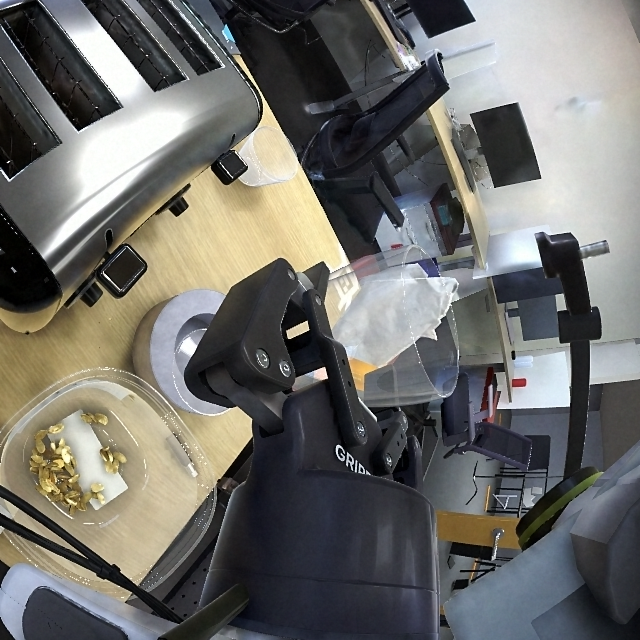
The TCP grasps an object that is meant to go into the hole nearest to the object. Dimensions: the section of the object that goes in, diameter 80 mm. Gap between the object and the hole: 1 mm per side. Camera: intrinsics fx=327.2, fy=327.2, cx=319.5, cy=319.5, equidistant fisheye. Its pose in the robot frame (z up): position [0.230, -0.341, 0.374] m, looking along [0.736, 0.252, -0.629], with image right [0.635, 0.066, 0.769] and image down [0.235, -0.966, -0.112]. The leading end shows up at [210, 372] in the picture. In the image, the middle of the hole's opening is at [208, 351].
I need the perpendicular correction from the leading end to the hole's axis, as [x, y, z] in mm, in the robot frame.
[21.9, 24.5, 0.0]
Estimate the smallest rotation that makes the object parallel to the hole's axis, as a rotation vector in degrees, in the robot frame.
[7, 0, 0]
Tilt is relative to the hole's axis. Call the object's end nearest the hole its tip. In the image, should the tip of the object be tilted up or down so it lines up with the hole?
up
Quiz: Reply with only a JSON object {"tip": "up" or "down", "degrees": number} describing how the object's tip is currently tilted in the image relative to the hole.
{"tip": "down", "degrees": 7}
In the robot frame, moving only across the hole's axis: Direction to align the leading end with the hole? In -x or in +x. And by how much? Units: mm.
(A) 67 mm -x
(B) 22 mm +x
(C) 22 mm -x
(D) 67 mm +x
B
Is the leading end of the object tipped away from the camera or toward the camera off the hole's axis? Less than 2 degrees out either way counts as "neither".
neither
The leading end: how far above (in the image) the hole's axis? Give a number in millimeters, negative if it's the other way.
-20
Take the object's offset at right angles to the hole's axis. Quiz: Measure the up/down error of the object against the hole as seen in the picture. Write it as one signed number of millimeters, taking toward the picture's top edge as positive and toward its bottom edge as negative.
-20 mm
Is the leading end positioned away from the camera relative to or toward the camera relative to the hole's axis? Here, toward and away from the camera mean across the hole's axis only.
Toward
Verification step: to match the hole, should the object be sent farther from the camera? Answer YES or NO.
YES
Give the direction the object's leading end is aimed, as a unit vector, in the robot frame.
[0.00, -0.12, -0.99]
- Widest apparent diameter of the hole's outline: 77 px
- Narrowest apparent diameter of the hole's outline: 65 px
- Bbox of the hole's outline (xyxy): [174, 313, 239, 390]
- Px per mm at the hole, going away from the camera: 0.8
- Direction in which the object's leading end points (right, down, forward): [-0.77, 0.22, 0.60]
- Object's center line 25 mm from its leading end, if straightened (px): [226, 372]
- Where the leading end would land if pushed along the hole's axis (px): [188, 371]
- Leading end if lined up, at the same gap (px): [233, 349]
